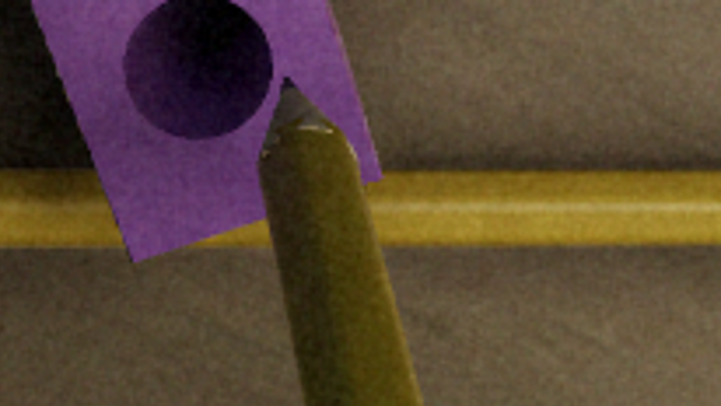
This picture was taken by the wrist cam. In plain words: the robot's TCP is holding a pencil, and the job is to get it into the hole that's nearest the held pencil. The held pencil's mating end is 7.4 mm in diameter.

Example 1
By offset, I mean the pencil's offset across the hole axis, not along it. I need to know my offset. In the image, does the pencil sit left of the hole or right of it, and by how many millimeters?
Right of it, 6.7 mm

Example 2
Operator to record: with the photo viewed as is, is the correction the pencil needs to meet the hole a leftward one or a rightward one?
Leftward

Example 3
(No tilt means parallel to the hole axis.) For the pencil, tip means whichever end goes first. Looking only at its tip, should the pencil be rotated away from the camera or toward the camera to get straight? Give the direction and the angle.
Away from the camera, 4°
